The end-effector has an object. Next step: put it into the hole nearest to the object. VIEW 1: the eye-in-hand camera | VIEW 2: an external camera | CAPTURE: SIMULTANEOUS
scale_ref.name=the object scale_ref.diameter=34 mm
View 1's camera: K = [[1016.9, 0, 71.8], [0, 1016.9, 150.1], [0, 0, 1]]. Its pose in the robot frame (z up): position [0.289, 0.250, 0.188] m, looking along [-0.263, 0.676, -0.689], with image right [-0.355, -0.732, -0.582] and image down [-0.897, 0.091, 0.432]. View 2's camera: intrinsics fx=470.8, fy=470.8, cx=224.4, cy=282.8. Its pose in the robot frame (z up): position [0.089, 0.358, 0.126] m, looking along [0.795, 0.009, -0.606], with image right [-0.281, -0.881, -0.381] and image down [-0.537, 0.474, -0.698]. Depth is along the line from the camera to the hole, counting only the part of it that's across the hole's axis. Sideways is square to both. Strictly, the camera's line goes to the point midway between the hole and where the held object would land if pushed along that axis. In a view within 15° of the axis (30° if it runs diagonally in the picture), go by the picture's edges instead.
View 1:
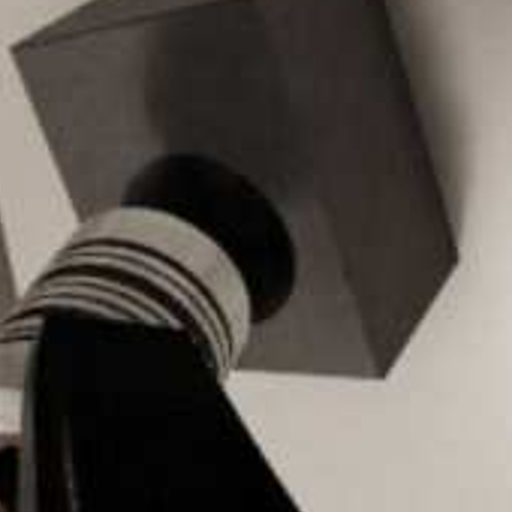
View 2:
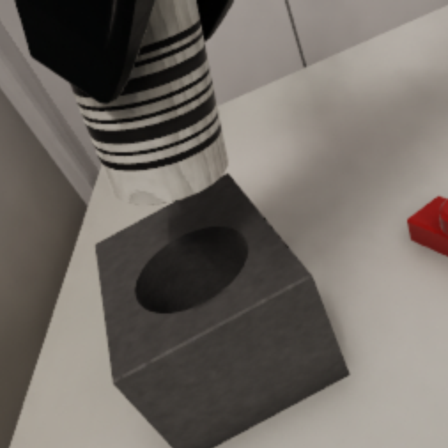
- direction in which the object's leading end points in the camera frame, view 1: [0.41, -0.45, 0.79]
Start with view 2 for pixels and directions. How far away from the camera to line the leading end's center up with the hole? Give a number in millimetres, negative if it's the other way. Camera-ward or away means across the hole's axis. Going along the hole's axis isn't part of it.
-5.1
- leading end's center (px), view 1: (152, 294)
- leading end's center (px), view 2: (169, 173)
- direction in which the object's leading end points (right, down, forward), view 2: [0.19, 0.75, 0.63]
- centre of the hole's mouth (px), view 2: (190, 266)
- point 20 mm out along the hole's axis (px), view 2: (160, 216)
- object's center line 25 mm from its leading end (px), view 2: (143, 83)
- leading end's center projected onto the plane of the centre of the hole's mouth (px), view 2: (208, 246)
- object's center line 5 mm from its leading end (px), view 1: (141, 311)
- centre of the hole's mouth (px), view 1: (204, 242)
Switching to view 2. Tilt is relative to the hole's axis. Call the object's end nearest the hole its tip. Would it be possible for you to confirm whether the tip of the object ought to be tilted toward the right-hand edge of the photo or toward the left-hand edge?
It ought to be tilted toward the right-hand edge.
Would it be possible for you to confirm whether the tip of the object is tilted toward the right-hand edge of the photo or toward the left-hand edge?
It is tilted toward the left-hand edge.
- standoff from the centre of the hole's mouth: 27.7 mm
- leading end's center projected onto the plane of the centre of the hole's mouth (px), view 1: (230, 216)
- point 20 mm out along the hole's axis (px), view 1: (149, 297)
